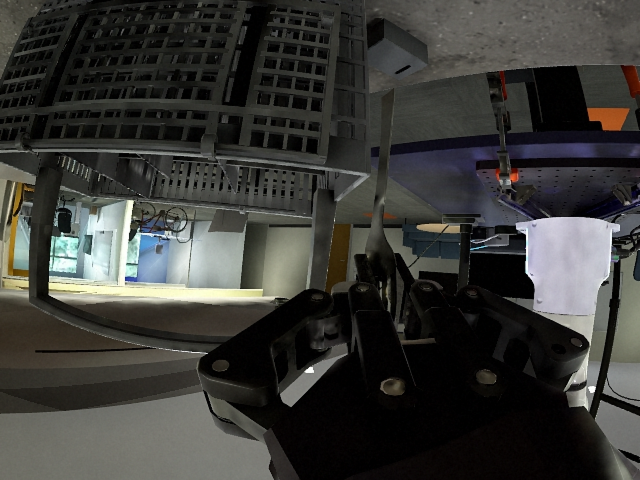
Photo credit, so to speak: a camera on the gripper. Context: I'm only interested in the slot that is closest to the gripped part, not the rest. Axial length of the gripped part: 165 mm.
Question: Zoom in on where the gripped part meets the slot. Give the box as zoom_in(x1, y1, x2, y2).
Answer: zoom_in(330, 50, 450, 170)
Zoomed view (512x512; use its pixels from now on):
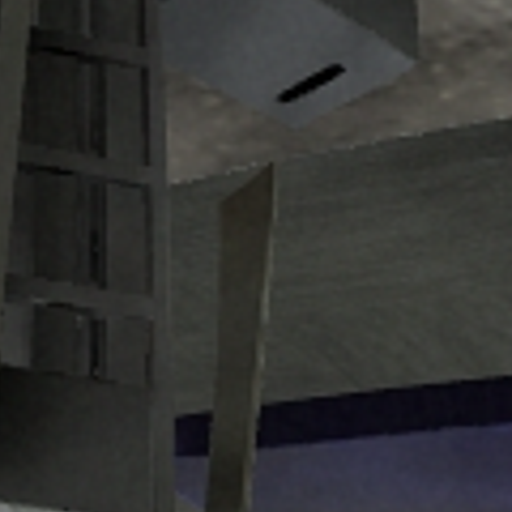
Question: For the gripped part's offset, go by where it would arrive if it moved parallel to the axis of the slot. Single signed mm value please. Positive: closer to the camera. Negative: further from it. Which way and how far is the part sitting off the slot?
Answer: -14.8
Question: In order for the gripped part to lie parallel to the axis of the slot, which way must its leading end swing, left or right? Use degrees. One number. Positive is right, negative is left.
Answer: 0.8
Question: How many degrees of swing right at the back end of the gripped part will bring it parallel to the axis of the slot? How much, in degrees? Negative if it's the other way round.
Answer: -0.8
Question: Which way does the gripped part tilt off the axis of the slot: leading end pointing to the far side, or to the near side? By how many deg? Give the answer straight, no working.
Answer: 18.0° to the far side
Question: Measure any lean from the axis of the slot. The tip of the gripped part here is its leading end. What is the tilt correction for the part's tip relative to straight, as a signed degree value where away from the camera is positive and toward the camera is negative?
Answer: -18.0°
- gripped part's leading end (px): [249, 183]
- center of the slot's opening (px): [309, 84]
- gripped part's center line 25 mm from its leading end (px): [248, 284]
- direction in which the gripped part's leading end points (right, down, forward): [0.14, -0.92, 0.37]
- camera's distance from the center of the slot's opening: 23.2 cm
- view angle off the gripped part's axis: 40.7°
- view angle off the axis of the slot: 54.4°
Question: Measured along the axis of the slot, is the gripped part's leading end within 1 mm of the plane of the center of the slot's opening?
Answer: no
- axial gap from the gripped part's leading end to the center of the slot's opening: 10.9 mm
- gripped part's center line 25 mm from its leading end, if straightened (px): [246, 312]
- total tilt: 18.0°
